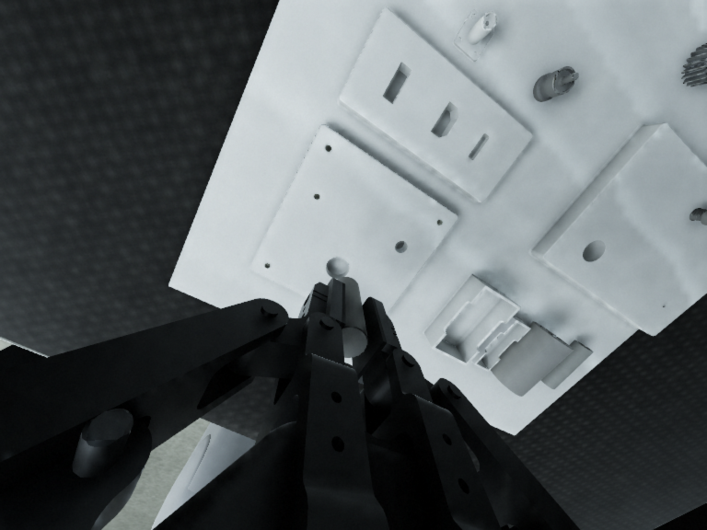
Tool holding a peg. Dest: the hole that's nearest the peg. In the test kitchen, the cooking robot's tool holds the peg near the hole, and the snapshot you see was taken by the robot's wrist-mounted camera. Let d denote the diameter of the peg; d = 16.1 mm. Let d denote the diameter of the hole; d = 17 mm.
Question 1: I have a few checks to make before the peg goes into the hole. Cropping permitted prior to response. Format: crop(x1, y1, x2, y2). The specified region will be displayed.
crop(270, 250, 420, 400)
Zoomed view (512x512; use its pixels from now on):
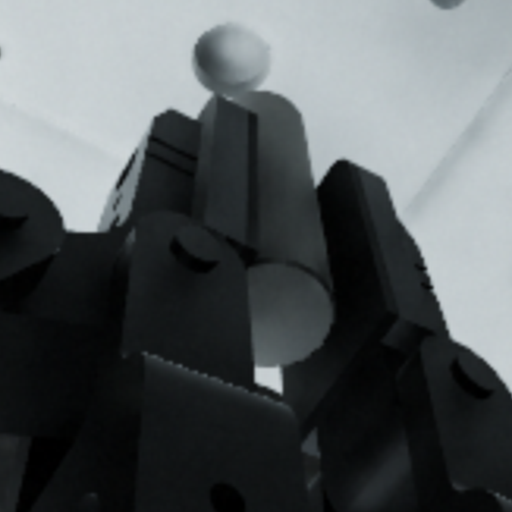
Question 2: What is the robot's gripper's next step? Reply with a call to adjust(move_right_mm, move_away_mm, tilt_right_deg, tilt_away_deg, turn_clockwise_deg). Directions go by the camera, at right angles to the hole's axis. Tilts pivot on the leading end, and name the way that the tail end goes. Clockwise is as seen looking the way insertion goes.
adjust(-4.7, 2.1, 0, 0, 0)
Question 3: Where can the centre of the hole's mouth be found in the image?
(232, 61)
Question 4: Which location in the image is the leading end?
(258, 131)
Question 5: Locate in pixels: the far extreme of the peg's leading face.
(259, 171)
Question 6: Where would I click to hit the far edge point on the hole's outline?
(233, 97)
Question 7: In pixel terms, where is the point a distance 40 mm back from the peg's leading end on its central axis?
(266, 270)
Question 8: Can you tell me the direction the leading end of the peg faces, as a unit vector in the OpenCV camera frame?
[-0.06, -0.36, 0.93]
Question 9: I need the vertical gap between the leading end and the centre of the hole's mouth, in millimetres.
37.9 mm
